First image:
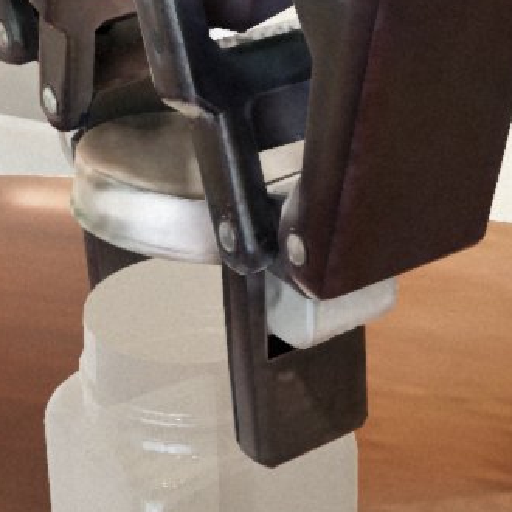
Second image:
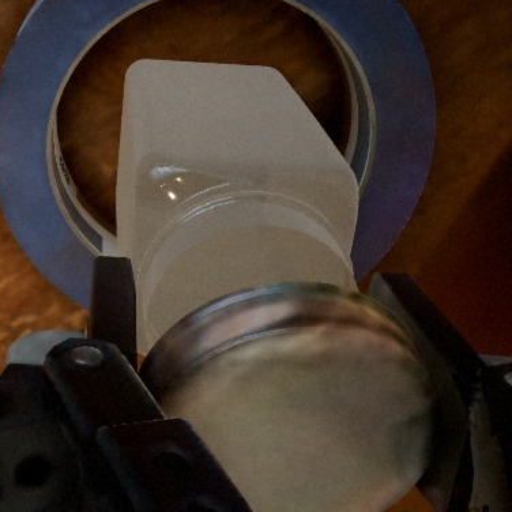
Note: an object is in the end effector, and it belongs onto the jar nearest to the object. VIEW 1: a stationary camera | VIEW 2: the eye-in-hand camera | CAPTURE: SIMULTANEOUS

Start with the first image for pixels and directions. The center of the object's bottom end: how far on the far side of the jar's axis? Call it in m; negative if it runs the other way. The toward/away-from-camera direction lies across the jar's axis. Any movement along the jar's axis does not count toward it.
0.0039
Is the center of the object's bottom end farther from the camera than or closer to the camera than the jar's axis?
farther
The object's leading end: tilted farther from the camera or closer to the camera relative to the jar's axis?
closer
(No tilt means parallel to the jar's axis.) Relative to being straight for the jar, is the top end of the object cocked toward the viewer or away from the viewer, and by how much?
Away from the viewer, 6°
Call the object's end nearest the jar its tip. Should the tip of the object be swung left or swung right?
It should be swung right.
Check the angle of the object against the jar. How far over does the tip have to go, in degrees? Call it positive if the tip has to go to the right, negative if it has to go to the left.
+6°
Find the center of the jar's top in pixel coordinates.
(192, 304)
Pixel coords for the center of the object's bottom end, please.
(207, 212)
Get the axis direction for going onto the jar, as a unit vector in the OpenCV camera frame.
[0.05, 0.90, 0.44]
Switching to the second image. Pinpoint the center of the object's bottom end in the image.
(275, 397)
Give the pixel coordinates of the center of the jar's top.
(253, 324)
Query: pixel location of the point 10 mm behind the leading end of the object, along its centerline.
(288, 444)
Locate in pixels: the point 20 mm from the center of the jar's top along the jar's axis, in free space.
(272, 390)
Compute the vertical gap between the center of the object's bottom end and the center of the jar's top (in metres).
0.0150 m
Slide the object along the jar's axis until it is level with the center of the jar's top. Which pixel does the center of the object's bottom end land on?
(261, 348)
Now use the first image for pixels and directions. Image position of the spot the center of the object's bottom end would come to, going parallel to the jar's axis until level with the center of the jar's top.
(210, 291)
